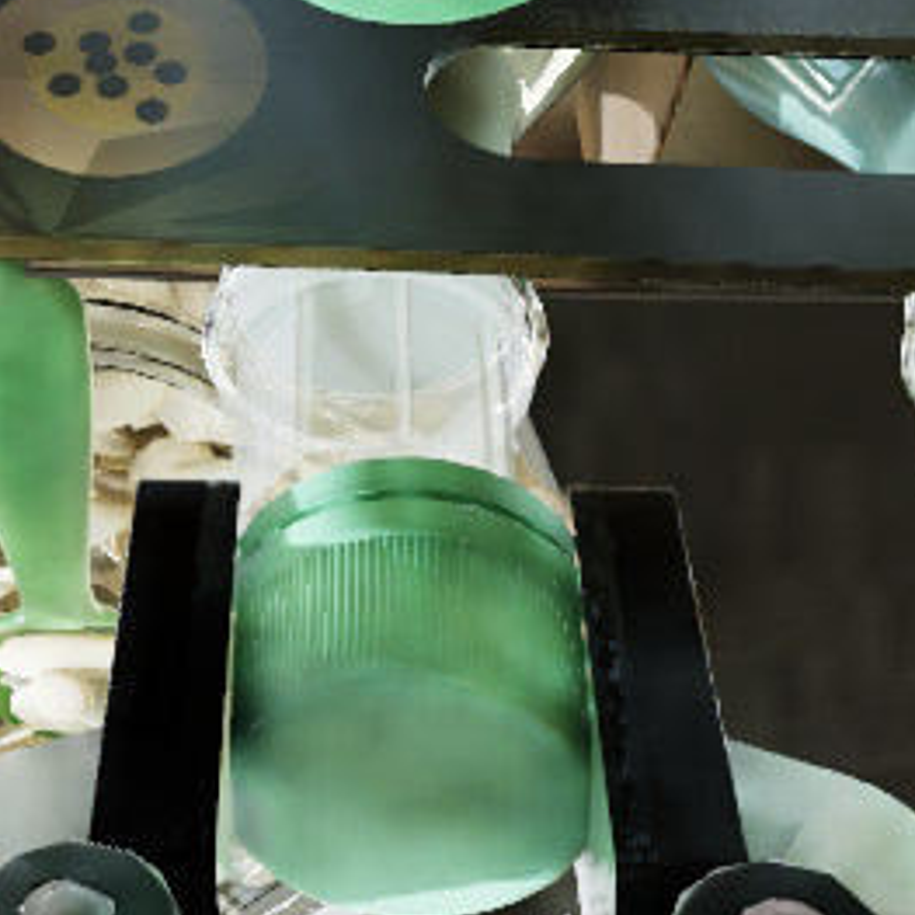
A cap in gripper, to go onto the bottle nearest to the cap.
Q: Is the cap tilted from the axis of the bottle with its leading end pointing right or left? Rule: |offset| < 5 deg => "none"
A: none
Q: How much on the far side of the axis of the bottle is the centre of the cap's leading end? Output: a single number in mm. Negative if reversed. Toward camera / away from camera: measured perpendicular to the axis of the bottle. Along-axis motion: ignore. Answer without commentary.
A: 2.4
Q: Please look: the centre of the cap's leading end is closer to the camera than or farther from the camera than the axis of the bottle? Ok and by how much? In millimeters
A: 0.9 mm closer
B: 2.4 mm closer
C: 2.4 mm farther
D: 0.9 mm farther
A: C
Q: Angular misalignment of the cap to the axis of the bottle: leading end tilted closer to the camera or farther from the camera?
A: Farther
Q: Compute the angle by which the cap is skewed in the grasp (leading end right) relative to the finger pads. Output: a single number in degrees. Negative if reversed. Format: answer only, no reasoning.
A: 0
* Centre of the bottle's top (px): [375, 525]
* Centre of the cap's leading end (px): [406, 583]
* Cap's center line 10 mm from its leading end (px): [409, 695]
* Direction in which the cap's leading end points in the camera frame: [0.07, -0.59, 0.81]
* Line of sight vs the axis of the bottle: 51 deg
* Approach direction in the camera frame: [0.06, -0.65, 0.75]
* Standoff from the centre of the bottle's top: 3.2 mm
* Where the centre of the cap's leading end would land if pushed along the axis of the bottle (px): [405, 547]
